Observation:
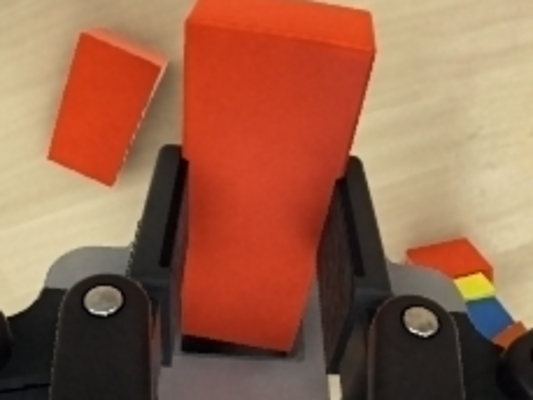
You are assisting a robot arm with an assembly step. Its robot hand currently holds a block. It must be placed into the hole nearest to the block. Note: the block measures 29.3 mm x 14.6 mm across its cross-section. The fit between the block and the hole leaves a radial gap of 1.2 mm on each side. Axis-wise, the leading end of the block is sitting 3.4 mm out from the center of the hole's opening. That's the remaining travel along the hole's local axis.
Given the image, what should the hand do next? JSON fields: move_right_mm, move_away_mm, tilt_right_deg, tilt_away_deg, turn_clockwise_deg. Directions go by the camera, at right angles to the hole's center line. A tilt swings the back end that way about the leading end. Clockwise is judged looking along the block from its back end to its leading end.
{"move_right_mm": 0.2, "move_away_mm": -0.1, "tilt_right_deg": 1, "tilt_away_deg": -2, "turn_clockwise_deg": -8}
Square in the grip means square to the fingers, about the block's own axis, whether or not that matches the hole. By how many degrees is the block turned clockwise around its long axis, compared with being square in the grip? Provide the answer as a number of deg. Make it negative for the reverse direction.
7
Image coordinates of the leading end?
(239, 321)
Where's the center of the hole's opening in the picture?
(239, 328)
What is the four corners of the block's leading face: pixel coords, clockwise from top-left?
(191, 291), (295, 308), (290, 353), (180, 334)
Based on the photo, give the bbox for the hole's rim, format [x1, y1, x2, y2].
[179, 299, 297, 358]
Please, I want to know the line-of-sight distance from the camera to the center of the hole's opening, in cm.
15.3 cm
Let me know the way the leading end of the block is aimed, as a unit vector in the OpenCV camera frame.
[-0.06, 0.68, 0.73]
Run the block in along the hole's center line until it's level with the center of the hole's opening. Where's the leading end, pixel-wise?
(238, 328)
